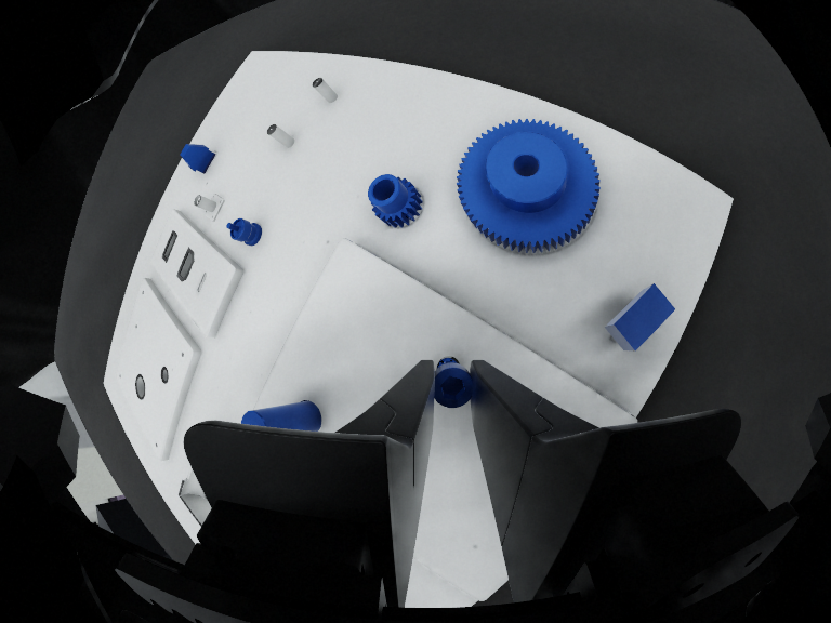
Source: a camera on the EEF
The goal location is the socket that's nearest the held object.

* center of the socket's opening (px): (448, 367)
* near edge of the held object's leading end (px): (458, 365)
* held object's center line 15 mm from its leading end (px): (450, 377)
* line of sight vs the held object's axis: 13 degrees
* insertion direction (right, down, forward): [0.35, 0.11, 0.93]
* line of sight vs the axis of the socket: 15 degrees
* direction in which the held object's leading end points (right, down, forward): [0.03, -0.06, 1.00]
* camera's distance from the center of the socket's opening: 13.8 cm
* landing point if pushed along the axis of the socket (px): (449, 367)
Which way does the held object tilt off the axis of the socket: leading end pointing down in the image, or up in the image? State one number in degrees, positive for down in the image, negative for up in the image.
-13
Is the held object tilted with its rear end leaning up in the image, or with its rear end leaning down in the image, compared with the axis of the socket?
down
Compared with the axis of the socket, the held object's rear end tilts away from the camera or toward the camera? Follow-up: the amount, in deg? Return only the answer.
17 degrees toward
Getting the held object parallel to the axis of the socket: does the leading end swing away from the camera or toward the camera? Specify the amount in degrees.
17 degrees toward
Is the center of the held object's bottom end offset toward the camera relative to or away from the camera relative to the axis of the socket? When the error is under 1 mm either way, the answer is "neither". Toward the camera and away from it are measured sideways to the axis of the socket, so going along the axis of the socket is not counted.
neither
